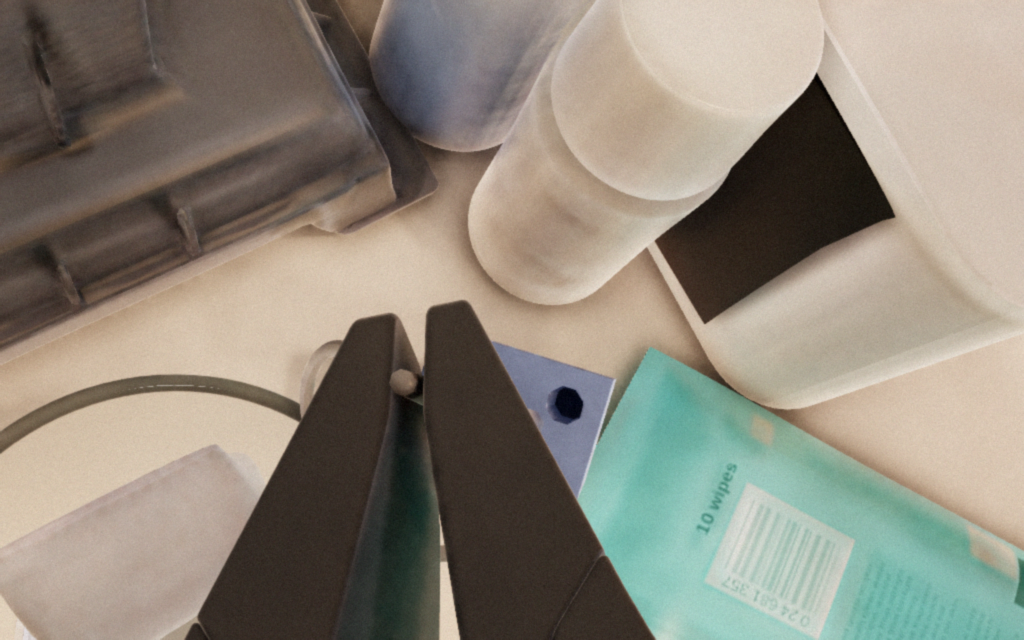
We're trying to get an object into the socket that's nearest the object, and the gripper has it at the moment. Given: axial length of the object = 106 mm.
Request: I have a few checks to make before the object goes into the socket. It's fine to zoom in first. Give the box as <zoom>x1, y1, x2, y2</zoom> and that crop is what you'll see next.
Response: <zoom>430, 350, 600, 520</zoom>
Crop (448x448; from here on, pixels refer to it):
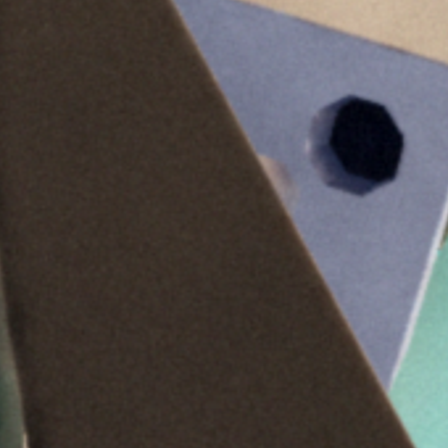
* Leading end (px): x=259, y=193
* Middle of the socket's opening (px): x=355, y=146
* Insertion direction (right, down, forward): [0.10, 0.05, 0.99]
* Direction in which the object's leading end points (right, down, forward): [0.11, 0.12, 0.99]

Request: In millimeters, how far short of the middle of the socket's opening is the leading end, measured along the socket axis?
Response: Can't tell exactly from nearly end-on: about 0 to 16 mm. A look from the side would settle it.
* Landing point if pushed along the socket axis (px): x=265, y=191

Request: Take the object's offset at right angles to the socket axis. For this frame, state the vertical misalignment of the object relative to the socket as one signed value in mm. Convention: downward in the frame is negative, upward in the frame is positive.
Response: -3.1 mm

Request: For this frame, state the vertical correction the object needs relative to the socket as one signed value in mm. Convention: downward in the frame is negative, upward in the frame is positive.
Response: +3.1 mm
